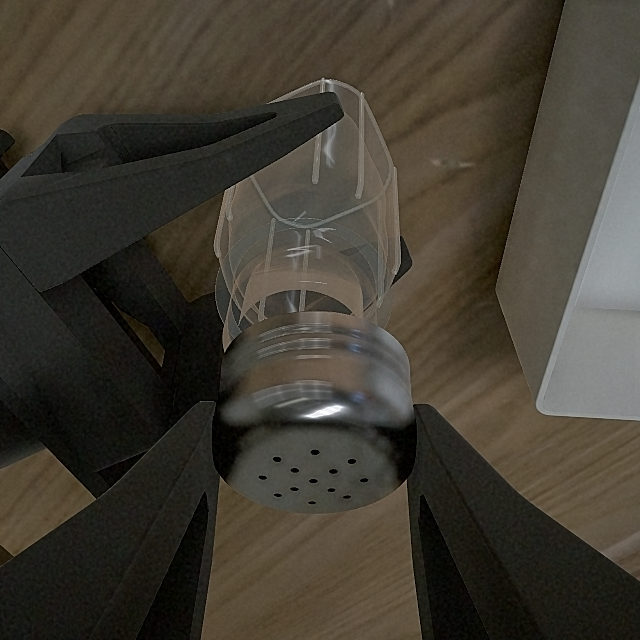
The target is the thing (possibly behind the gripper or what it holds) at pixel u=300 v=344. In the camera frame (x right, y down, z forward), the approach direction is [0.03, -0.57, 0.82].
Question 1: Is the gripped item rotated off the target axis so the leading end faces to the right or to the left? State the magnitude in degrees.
2 degrees left
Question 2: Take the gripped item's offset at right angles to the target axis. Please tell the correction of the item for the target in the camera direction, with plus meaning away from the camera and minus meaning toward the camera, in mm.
+2 mm
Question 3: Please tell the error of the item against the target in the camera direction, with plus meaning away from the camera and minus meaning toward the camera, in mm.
-2 mm
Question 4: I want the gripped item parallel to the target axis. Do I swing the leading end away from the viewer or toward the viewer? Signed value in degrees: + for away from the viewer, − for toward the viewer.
13
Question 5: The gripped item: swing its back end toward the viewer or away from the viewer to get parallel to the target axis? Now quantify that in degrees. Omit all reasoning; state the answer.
13 degrees toward
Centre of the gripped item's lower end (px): (315, 373)
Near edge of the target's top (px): (304, 277)
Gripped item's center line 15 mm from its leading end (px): (314, 446)
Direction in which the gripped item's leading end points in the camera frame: [0.01, -0.74, 0.67]
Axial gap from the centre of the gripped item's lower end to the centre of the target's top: 11 mm
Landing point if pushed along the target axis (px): (317, 338)
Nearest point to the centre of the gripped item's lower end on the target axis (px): (297, 380)
